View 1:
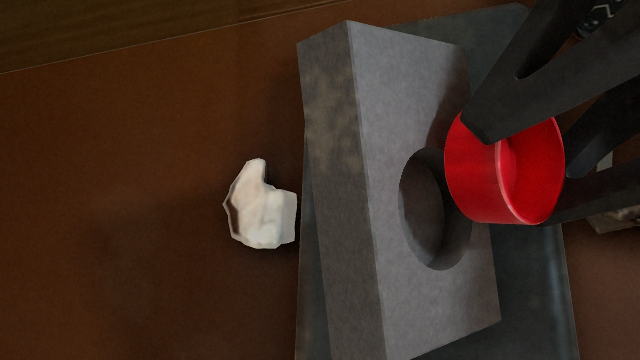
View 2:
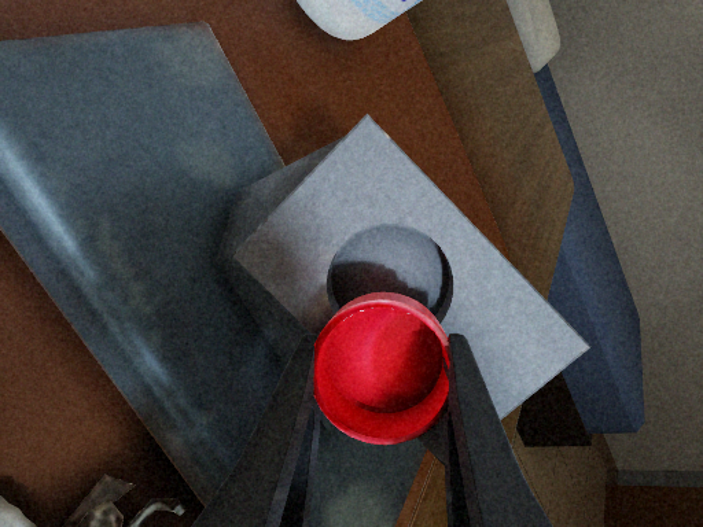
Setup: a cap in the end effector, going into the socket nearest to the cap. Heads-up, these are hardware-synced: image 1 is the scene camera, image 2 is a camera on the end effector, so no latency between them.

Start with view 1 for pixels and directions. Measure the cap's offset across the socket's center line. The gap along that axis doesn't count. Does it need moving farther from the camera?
No.
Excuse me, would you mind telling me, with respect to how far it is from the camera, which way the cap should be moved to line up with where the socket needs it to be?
Nearer the camera
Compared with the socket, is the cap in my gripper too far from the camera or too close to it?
It's too far from the camera.
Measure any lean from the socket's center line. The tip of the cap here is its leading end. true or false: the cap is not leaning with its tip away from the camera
false
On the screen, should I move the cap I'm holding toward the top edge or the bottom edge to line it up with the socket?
bottom
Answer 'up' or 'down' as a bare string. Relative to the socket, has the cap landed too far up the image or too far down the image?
up
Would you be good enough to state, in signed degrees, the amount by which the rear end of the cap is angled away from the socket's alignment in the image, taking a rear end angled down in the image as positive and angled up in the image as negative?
+4°
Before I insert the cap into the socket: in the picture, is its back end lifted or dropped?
Dropped
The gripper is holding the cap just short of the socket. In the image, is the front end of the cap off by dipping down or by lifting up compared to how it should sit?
up
